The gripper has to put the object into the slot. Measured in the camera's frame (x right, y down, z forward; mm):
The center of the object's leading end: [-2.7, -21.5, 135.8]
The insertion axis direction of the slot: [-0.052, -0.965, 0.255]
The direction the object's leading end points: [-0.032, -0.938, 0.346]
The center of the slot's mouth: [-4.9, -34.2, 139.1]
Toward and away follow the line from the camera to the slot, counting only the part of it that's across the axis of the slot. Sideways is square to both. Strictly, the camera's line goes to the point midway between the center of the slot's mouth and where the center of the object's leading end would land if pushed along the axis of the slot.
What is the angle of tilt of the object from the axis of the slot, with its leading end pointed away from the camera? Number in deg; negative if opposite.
5

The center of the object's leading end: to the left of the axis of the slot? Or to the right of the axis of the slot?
right

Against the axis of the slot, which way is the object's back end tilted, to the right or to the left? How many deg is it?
1 degree left

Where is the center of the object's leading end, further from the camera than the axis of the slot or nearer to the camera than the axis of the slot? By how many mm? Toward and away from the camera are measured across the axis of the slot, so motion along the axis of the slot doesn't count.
0.0 mm
